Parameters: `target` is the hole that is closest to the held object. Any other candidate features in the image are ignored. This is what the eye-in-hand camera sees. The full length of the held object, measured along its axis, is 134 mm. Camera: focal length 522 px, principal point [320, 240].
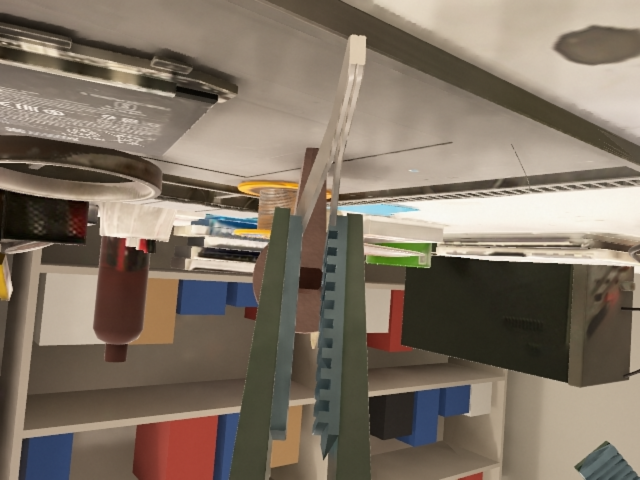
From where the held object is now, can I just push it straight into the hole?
Not yet. Tilt the held object's back end 16° toward the bottom of the picture, pivoting on its leading end. Move the held object 2.0 mm to the right and 2.5 mm toward the top of the picture. Then push it straight in.

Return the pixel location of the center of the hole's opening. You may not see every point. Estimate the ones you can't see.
[305, 280]

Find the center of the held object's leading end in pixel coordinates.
[300, 287]

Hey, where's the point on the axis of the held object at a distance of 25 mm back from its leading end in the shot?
[304, 270]

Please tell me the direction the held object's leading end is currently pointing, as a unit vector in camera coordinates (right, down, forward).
[-0.09, 0.31, 0.95]

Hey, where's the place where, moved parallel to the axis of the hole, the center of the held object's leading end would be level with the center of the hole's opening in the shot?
[300, 287]

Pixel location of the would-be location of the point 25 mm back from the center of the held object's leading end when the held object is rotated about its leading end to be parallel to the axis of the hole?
[303, 291]
